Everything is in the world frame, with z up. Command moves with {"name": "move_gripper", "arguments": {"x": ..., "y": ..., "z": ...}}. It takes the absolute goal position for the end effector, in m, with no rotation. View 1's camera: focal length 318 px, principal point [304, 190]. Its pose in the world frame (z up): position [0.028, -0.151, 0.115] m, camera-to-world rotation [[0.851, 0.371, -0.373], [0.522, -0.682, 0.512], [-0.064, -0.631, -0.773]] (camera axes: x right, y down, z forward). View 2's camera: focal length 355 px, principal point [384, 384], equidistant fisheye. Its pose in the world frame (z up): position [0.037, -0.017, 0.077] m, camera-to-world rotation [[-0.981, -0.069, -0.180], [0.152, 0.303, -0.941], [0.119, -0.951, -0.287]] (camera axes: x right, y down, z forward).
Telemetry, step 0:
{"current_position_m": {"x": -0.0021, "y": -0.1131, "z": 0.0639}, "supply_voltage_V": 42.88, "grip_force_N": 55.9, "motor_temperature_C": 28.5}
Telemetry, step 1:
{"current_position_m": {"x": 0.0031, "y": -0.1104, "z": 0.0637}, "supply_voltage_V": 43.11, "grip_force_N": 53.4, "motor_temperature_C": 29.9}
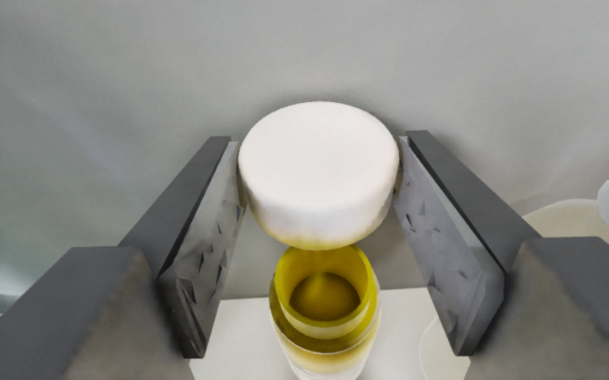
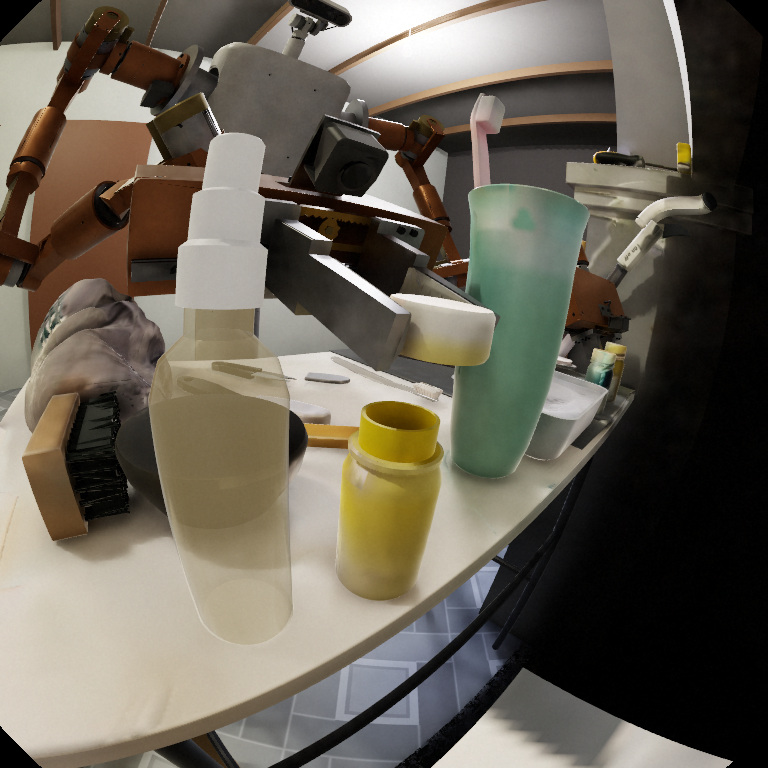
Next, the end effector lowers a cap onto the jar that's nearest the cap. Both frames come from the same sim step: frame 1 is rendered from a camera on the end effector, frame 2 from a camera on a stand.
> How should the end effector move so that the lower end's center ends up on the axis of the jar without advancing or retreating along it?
{"name": "move_gripper", "arguments": {"x": 0.0083, "y": -0.1182, "z": 0.0637}}
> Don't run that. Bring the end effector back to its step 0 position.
{"name": "move_gripper", "arguments": {"x": -0.0021, "y": -0.1131, "z": 0.0639}}
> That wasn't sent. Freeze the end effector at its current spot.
{"name": "move_gripper", "arguments": {"x": 0.0031, "y": -0.1104, "z": 0.0637}}
